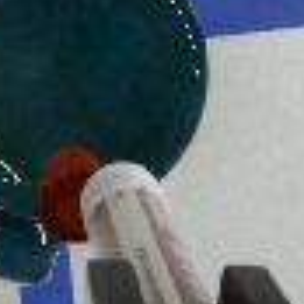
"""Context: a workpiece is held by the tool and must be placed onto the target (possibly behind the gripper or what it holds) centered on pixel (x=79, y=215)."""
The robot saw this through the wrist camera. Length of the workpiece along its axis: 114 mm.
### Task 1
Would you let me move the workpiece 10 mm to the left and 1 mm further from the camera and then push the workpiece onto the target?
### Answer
Yes. It's already straight, so go ahead.
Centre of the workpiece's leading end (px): (120,200)
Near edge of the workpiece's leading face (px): (111,163)
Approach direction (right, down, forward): [-0.01, -0.39, 0.92]
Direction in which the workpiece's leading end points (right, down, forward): [-0.01, -0.37, 0.93]
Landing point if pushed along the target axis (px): (120,200)
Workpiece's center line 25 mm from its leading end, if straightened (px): (134,242)
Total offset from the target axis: 10 mm
